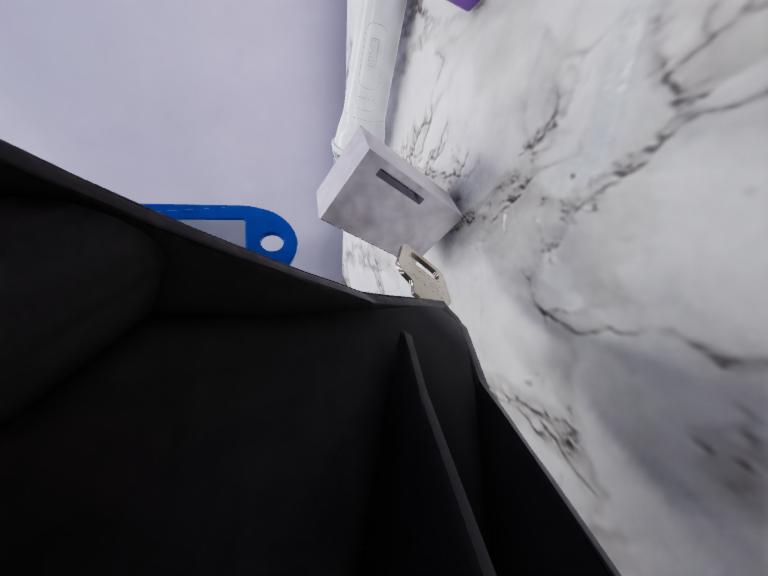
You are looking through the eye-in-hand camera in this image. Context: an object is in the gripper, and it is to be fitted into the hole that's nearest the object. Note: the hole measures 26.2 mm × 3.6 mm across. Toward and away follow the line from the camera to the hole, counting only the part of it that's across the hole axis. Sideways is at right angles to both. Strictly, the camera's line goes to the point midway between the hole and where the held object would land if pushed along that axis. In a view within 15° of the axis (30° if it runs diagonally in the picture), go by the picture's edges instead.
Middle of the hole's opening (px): (401, 187)
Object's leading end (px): (422, 259)
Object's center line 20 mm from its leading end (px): (425, 290)
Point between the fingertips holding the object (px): (418, 301)
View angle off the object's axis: 32°
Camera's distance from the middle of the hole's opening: 13.4 cm
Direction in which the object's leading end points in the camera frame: [0.06, -0.61, 0.79]

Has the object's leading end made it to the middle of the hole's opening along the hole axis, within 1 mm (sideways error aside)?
No
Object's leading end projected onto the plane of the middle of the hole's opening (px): (402, 211)
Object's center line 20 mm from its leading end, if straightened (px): (439, 297)

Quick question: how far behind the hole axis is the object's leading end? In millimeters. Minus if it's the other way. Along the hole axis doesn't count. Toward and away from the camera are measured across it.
11.3

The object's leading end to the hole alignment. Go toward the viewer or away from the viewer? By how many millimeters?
Toward, 11.3 mm

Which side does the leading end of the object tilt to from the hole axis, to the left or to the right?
Right

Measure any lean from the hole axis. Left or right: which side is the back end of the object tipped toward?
Left

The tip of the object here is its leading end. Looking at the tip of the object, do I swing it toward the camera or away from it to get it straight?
Toward

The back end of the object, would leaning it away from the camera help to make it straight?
Yes

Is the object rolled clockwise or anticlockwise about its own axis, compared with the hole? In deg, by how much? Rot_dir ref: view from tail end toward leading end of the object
Clockwise, 2°
